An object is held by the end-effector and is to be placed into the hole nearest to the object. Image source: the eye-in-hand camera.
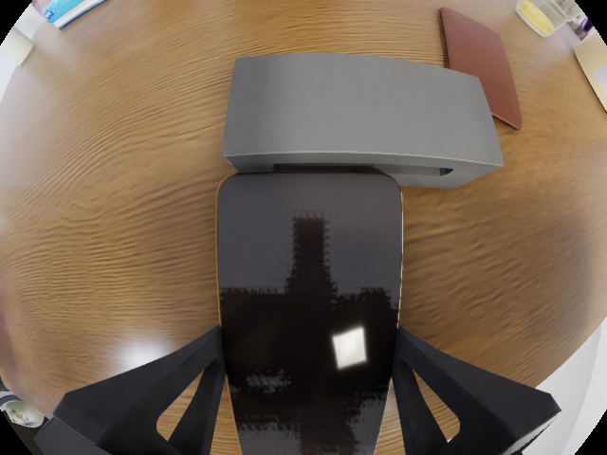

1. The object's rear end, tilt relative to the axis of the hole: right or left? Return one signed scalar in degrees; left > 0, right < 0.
1

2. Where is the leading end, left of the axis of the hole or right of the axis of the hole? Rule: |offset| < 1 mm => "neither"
Left

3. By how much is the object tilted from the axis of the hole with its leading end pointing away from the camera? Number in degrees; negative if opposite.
-4

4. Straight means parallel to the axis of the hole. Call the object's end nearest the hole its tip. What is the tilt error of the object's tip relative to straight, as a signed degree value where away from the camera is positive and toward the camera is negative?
-4°
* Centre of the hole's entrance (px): (368, 168)
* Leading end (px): (309, 172)
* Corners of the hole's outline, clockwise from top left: (270, 163), (455, 169), (443, 176), (274, 173)
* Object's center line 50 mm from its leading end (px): (309, 298)
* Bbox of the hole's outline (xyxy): [270, 163, 455, 176]
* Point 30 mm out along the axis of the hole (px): (371, 243)
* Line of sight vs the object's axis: 76 degrees
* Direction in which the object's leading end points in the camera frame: [0.00, -1.00, 0.01]
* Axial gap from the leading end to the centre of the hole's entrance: 2 mm
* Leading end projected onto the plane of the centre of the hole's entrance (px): (309, 167)
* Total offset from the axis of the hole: 24 mm
